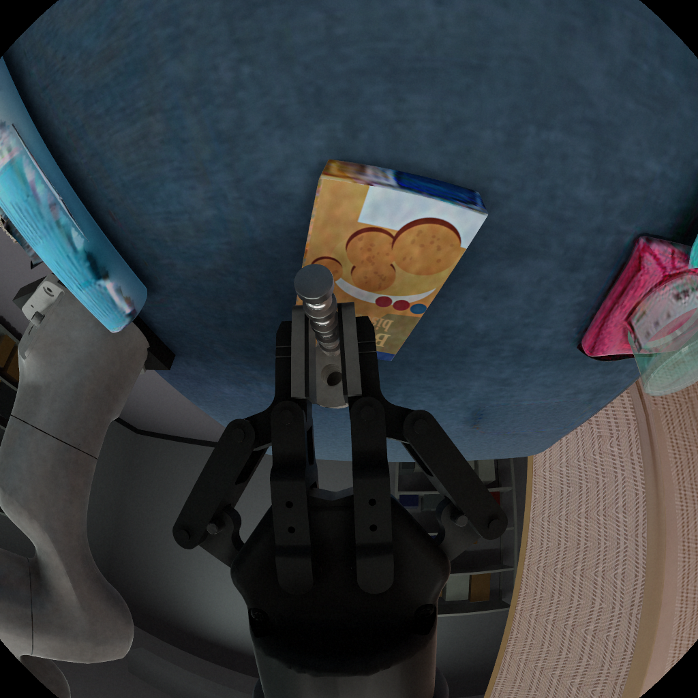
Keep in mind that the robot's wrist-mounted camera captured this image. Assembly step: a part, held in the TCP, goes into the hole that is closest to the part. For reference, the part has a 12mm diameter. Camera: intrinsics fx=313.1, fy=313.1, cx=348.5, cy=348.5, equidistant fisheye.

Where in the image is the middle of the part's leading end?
(332, 349)
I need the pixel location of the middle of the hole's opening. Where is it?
(331, 374)
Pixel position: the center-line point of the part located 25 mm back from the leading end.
(328, 336)
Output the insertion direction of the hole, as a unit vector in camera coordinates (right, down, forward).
[0.03, 0.20, 0.98]
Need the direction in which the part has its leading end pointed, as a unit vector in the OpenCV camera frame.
[0.02, 0.25, 0.97]
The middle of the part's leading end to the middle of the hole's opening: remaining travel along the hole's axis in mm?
Hard to tell when looking along the axis: about 9 to 29 mm. A look from the side would settle it.
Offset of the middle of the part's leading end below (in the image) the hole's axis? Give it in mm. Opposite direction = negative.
-11.2
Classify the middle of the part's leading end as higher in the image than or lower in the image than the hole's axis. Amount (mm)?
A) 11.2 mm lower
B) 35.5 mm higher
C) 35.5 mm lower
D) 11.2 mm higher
D
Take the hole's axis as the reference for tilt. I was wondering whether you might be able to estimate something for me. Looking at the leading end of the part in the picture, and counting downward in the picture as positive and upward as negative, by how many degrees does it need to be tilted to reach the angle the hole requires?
-3.1°
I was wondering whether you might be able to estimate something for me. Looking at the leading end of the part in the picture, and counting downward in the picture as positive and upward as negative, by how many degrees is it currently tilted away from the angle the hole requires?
+3.1°
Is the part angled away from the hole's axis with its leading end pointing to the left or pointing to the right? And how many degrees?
0.7 deg left
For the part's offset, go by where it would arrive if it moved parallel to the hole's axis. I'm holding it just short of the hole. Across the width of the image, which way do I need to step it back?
To the left.
